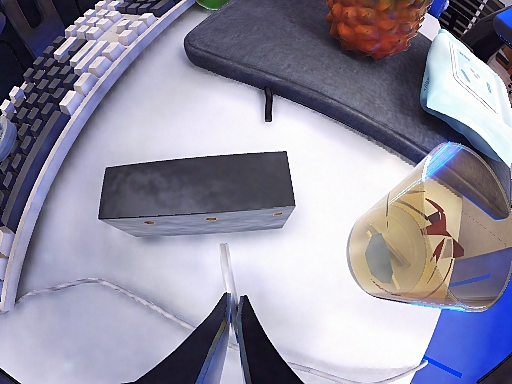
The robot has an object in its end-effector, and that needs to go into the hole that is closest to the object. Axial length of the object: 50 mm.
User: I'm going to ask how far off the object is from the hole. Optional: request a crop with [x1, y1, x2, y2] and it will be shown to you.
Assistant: [180, 190, 300, 310]
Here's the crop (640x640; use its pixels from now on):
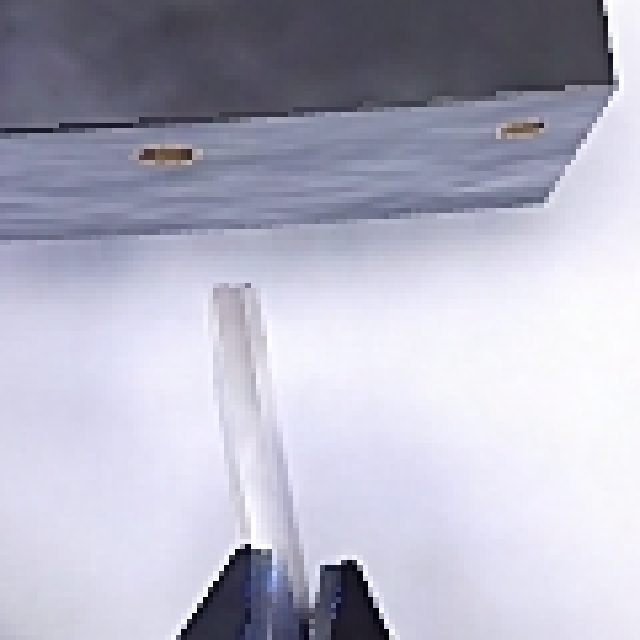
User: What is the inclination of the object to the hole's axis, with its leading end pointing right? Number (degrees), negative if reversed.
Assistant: -4.5
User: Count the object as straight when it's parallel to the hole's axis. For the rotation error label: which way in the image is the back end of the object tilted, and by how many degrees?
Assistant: Right, 4.5°
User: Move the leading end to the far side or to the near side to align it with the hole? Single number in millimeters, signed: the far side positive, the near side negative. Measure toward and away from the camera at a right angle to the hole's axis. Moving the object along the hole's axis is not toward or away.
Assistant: 1.1
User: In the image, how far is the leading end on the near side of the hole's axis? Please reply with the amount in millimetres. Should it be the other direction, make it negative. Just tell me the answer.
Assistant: 1.1
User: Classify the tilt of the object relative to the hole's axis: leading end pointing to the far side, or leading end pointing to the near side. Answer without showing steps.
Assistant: Far side
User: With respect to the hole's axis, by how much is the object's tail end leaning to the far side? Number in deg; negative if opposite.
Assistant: -9.8
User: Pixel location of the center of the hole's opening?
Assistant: [166, 155]
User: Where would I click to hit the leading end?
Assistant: [229, 292]
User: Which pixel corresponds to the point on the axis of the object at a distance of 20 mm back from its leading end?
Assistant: [261, 495]
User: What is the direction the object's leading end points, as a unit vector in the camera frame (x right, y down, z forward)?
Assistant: [-0.19, -0.85, 0.50]
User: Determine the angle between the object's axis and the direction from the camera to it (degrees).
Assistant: 71.6
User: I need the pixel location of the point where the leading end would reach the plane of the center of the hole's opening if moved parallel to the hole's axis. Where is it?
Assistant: [221, 150]
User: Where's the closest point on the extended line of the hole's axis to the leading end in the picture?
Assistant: [172, 296]
